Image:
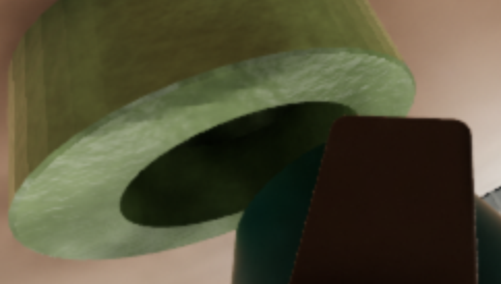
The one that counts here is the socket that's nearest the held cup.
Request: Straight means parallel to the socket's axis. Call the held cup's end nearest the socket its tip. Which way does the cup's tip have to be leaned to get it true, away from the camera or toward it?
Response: Toward
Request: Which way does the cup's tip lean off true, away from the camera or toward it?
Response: Away
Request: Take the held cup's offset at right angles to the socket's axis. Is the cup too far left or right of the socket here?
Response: right
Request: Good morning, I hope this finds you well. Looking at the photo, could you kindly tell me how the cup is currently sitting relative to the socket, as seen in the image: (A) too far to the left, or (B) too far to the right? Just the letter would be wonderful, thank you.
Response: B
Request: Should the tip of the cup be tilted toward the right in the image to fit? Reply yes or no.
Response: yes
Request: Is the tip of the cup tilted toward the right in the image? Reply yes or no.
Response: no
